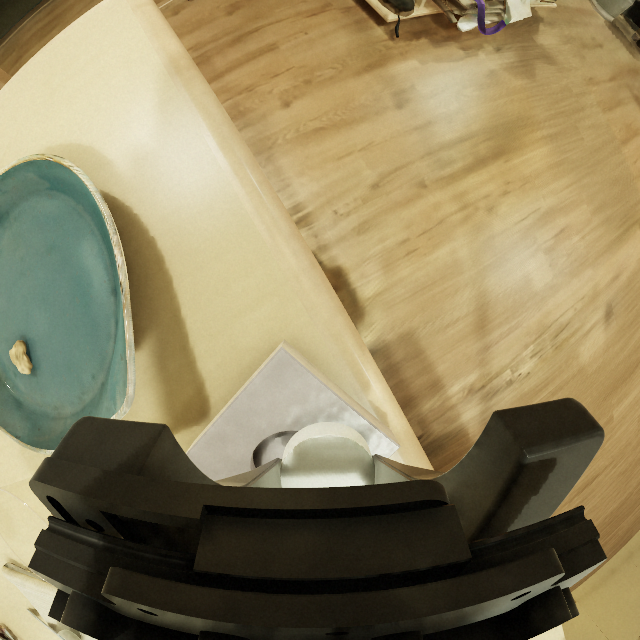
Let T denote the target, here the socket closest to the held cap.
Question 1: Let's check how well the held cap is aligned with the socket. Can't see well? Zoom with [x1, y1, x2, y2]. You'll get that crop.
[220, 300, 490, 570]
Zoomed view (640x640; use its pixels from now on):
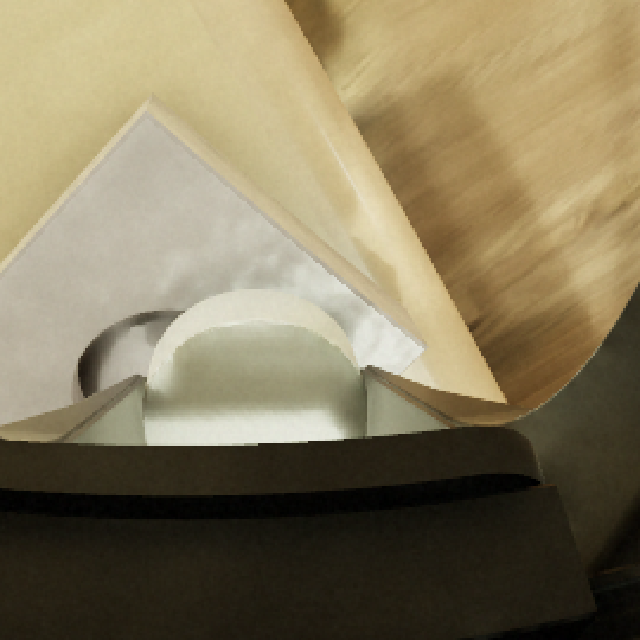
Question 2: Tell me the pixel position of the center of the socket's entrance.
[174, 400]
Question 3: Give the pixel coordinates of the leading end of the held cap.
[253, 384]
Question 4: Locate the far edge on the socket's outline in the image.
[178, 478]
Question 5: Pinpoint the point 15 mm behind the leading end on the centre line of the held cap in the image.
[255, 418]
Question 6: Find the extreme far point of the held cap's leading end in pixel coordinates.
[254, 470]
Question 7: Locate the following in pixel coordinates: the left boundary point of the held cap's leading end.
[148, 384]
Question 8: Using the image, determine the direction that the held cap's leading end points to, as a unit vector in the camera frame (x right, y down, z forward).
[-0.01, -0.03, 1.00]
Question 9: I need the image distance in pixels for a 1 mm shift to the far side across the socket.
3.6
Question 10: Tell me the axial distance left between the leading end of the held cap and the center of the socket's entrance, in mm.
8 mm
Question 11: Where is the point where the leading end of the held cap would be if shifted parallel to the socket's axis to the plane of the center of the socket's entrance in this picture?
[251, 365]
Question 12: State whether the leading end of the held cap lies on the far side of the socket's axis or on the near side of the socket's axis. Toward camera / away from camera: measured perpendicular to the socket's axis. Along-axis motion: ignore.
near side
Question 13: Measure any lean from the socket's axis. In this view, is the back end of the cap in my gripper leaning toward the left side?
Yes
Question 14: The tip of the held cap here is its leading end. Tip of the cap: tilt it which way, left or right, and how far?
2° to the left
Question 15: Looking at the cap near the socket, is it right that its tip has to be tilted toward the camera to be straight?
Yes
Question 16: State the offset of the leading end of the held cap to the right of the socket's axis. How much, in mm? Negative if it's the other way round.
+17
